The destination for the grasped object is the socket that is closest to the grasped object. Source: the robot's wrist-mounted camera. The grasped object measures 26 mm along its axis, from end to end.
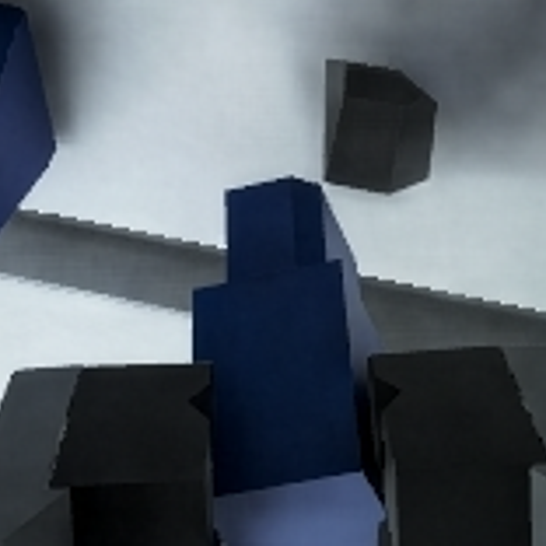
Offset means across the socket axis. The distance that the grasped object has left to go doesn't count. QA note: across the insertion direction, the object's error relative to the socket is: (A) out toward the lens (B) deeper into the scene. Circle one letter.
B

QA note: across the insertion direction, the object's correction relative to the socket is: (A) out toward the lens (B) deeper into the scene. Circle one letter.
A

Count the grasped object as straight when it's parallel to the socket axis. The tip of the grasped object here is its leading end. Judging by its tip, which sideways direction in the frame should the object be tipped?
Right

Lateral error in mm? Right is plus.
-5 mm

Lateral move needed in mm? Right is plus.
5 mm

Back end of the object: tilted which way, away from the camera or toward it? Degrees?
Toward the camera, 3.1°

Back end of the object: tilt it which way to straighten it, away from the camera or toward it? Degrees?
Away from the camera, 3.1°
